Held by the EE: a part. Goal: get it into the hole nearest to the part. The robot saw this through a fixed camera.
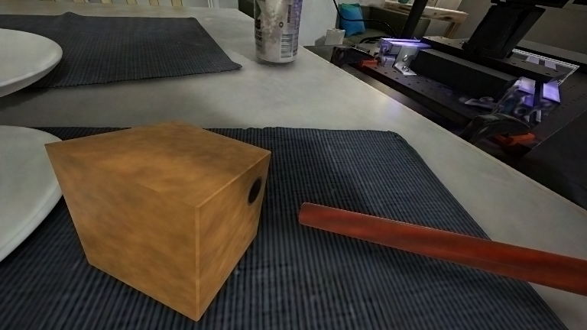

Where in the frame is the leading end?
(302, 212)

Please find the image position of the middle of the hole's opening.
(255, 190)

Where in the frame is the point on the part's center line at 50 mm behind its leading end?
(468, 250)

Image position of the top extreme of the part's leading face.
(304, 202)

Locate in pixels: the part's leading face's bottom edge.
(300, 223)

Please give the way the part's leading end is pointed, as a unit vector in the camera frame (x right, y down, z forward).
[-0.92, -0.12, 0.37]

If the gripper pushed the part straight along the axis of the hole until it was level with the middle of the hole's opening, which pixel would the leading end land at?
(252, 193)

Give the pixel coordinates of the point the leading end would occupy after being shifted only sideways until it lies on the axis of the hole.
(304, 209)

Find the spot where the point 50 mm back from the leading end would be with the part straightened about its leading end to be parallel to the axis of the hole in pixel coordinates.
(444, 266)

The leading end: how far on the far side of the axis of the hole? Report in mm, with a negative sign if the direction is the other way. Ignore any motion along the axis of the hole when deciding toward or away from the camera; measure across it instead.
-1.8

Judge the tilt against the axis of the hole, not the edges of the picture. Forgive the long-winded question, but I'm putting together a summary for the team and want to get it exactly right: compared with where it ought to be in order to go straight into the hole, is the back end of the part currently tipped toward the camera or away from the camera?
Toward

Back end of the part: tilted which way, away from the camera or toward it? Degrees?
Toward the camera, 13.5°
